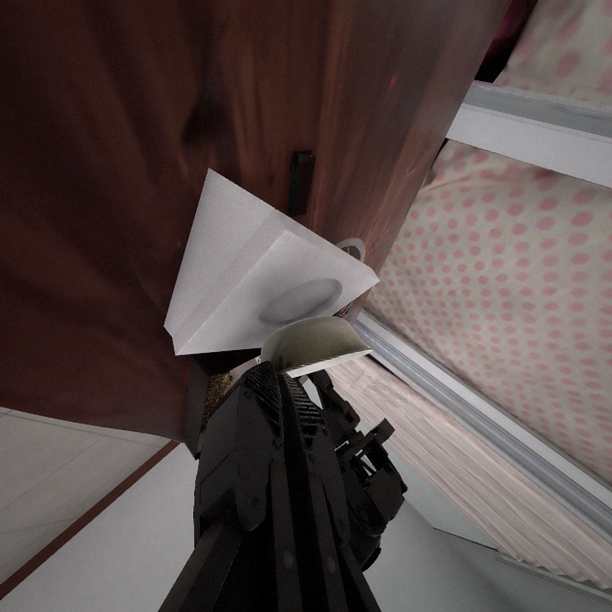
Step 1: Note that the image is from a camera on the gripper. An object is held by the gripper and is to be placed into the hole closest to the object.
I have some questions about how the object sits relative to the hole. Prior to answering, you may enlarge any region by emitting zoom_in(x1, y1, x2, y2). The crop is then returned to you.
zoom_in(240, 250, 390, 400)
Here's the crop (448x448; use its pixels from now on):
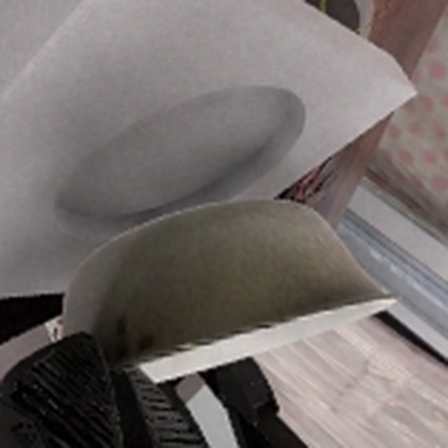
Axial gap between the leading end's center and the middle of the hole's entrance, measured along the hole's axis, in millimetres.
15.0 mm
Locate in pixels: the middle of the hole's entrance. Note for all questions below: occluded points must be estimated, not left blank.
(184, 172)
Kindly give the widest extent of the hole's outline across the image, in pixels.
275
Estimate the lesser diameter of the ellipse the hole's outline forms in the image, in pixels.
112
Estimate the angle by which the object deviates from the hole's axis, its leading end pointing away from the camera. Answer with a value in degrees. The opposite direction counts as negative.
-4
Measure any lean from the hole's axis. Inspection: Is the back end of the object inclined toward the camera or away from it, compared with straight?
The back end is inclined 4° away from the camera.
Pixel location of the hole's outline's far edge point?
(202, 214)
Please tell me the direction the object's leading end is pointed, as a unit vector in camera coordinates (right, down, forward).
[-0.27, -0.90, 0.34]
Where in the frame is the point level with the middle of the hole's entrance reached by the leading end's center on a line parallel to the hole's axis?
(170, 191)
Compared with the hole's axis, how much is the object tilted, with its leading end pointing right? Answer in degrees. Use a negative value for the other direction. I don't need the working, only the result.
9
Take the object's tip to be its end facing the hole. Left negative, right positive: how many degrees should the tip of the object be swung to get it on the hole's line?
-9°
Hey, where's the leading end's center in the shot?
(188, 230)
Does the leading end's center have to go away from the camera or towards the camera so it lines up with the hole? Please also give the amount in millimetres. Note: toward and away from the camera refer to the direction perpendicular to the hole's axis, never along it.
Can't tell exactly from this view: somewhere between 13.0 mm towards and 3.0 mm towards. I'd look again from closer, or from another side.
